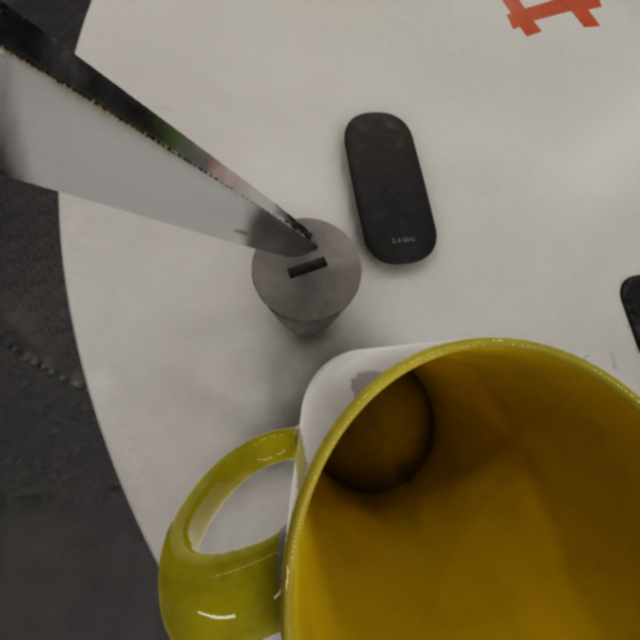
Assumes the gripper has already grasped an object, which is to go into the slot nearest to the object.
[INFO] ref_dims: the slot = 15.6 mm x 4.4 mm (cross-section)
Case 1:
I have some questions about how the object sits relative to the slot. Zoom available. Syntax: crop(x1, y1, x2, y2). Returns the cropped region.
crop(190, 80, 450, 340)
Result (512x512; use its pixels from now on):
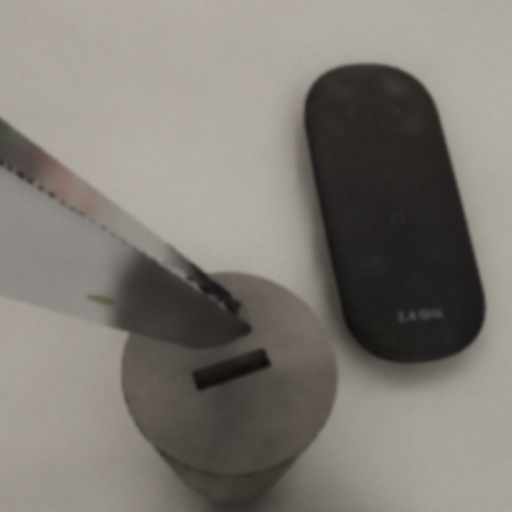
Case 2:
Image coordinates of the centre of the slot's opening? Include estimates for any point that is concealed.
(231, 369)
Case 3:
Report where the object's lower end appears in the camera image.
(229, 333)
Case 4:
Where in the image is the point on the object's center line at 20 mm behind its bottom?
(175, 308)
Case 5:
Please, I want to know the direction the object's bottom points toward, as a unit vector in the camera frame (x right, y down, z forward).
[0.34, -0.14, 0.93]
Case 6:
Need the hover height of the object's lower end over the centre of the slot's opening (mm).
3.7
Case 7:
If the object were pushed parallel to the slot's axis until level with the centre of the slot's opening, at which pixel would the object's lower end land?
(229, 343)
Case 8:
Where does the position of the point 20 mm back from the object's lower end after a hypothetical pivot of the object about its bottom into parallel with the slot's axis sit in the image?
(229, 264)
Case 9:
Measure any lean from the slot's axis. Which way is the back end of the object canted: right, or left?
It's canted left.
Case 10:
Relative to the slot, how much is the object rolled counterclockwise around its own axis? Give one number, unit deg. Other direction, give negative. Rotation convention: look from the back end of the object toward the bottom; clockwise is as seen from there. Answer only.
-9
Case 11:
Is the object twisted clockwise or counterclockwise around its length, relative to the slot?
clockwise
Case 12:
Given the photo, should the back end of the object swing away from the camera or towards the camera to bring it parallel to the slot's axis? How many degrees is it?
18 deg away
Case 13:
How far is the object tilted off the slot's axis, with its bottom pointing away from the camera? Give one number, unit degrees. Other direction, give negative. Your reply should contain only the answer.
+18
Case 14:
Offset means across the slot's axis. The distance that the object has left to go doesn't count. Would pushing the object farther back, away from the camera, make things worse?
Yes
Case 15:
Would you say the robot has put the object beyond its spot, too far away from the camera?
Yes
